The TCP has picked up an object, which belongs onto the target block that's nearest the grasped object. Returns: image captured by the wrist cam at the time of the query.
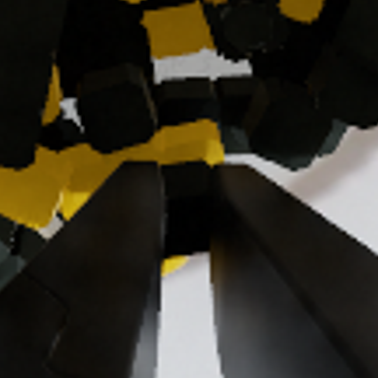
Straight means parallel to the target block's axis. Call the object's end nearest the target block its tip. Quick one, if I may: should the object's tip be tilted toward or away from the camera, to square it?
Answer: Away
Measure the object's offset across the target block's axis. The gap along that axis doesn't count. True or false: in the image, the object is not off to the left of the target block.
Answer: True
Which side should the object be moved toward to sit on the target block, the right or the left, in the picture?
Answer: left
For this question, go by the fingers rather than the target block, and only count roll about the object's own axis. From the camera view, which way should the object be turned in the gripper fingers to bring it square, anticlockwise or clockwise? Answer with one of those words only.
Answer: clockwise
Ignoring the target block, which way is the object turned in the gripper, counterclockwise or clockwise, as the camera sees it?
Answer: It's turned counterclockwise in the gripper.
